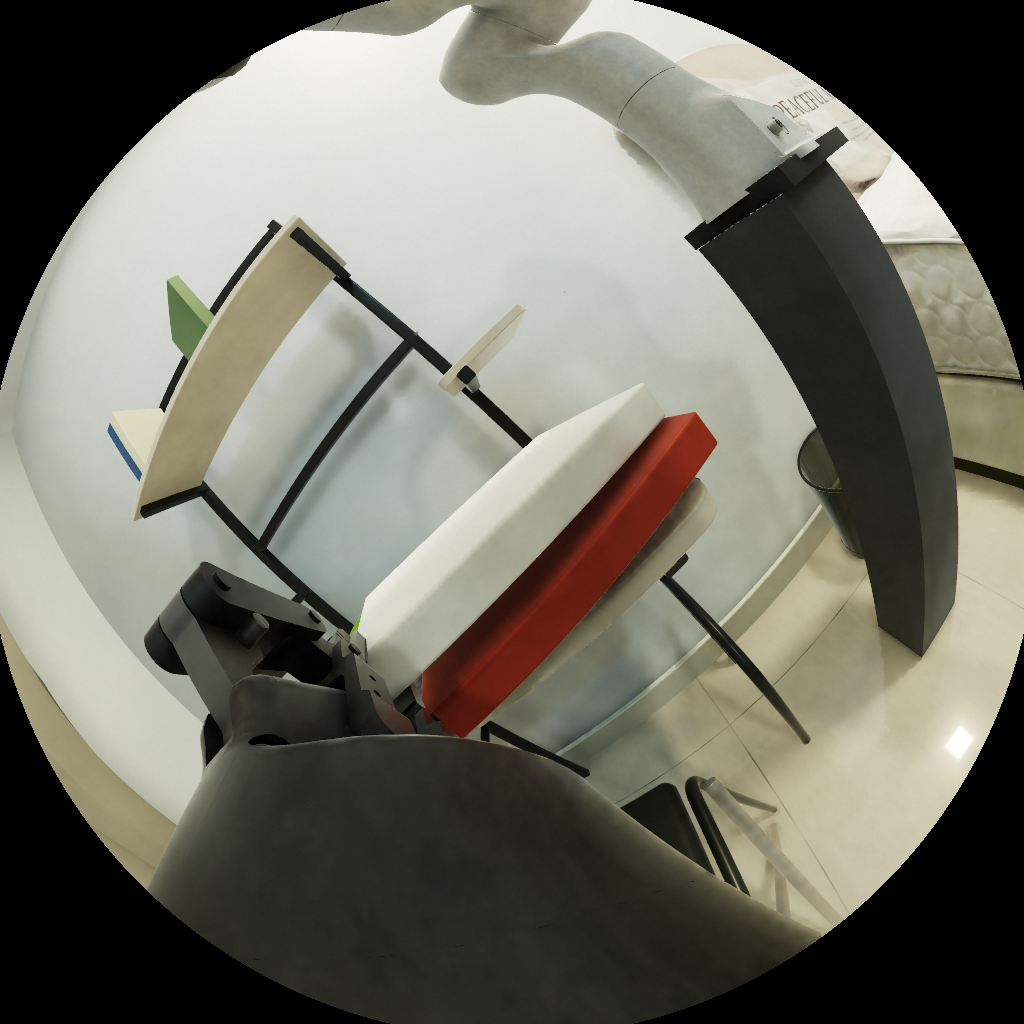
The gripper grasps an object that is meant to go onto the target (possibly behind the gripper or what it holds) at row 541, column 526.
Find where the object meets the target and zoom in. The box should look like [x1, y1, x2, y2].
[310, 370, 830, 890]
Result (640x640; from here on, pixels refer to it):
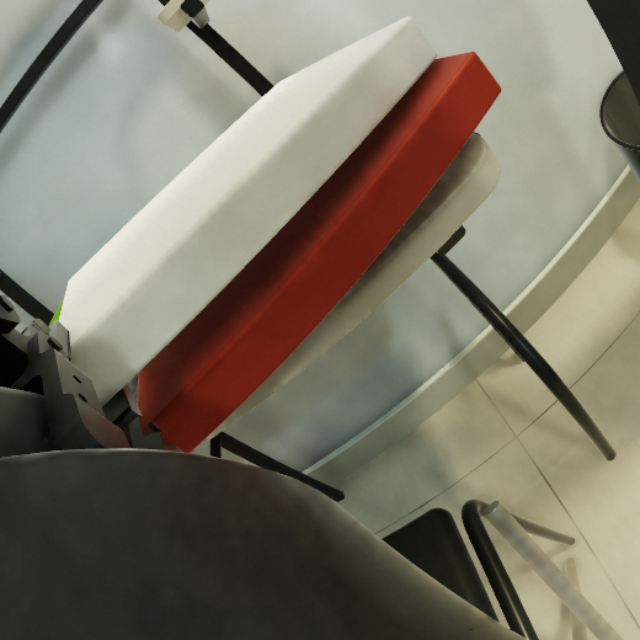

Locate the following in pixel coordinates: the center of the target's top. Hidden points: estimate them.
(266, 210)

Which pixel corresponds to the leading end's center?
(234, 205)

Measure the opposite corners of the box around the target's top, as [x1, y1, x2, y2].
[133, 48, 475, 438]

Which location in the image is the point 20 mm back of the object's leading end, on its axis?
(208, 176)

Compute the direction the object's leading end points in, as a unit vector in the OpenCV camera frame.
[0.64, 0.74, 0.21]

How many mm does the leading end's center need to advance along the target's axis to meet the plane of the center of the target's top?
14 mm

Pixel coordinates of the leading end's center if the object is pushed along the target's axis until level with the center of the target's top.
(254, 223)

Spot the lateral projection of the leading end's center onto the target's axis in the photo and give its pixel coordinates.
(246, 192)

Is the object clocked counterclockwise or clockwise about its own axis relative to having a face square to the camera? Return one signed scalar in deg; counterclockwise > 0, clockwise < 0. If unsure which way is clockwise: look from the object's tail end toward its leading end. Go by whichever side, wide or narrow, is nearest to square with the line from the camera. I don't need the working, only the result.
11

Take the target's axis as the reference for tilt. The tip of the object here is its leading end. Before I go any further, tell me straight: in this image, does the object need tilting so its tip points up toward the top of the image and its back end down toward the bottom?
Yes

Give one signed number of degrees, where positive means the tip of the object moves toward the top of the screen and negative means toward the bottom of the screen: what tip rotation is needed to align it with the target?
6

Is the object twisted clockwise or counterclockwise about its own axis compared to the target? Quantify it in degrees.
Counterclockwise, 11°

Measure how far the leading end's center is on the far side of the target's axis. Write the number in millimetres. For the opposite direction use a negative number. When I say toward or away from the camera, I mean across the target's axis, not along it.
1
